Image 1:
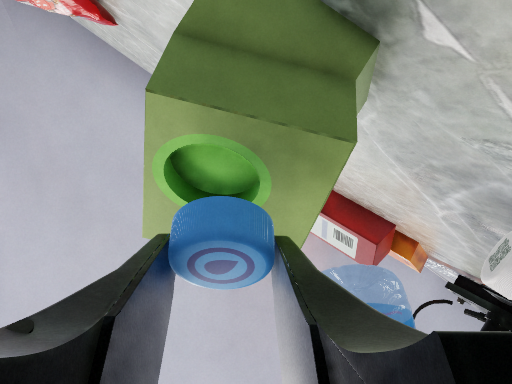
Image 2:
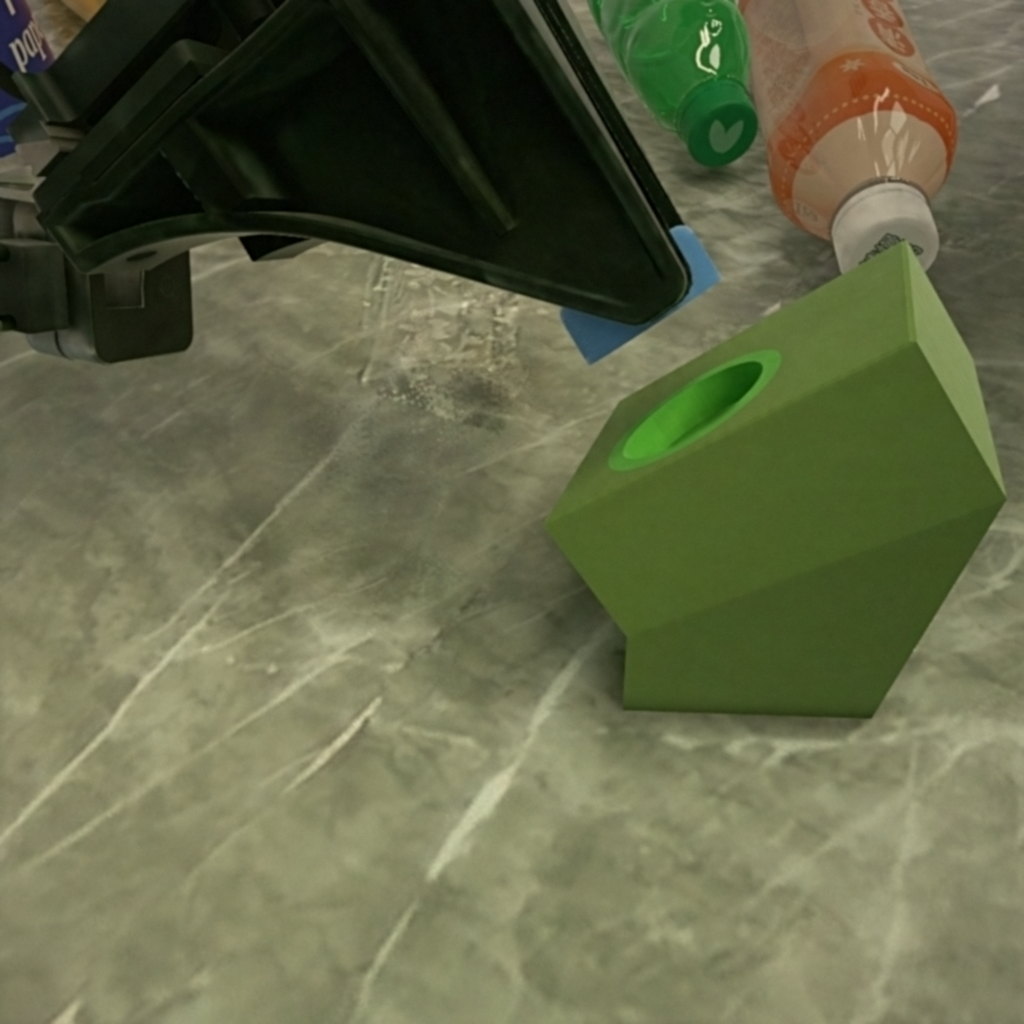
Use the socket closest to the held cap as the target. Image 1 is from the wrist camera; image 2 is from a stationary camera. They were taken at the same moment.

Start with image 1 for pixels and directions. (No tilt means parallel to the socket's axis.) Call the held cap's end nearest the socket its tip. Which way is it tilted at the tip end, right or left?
left
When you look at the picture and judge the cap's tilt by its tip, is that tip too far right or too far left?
The tip is too far left.
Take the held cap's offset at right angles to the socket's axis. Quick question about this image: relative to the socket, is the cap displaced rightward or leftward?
It's displaced rightward.
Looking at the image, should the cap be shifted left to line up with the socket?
Yes
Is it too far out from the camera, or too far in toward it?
Too far out from the camera, 0.8 mm.
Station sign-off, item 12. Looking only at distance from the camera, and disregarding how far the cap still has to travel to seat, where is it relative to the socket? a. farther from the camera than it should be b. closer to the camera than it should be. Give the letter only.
a
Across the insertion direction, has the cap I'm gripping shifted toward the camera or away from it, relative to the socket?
It has shifted away from the camera.
